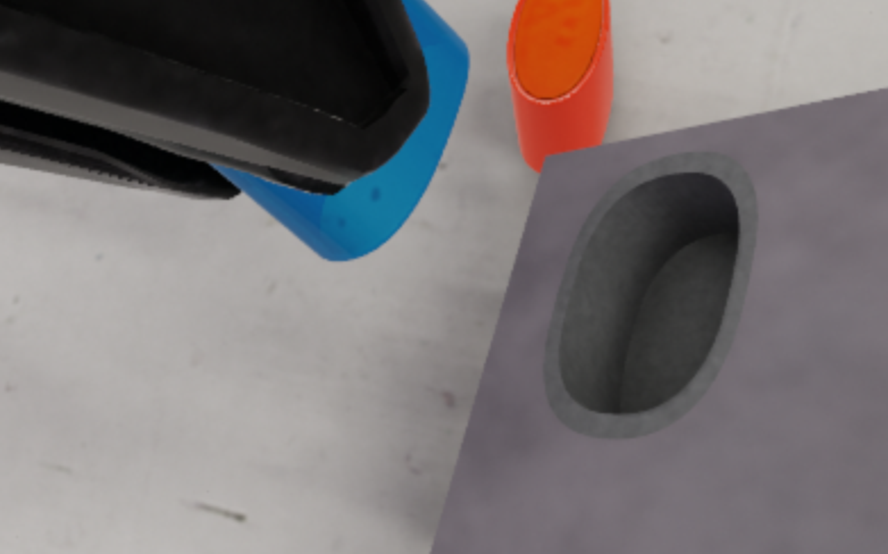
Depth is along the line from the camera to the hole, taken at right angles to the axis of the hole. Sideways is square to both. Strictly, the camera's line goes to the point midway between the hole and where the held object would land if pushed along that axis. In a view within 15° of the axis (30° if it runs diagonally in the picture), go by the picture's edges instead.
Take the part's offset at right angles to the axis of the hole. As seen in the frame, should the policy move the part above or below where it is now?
Above

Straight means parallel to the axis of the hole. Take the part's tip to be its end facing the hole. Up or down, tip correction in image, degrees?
Up 2°

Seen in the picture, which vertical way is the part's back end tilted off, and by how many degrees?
Up, 2°

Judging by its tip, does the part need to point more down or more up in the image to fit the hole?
up
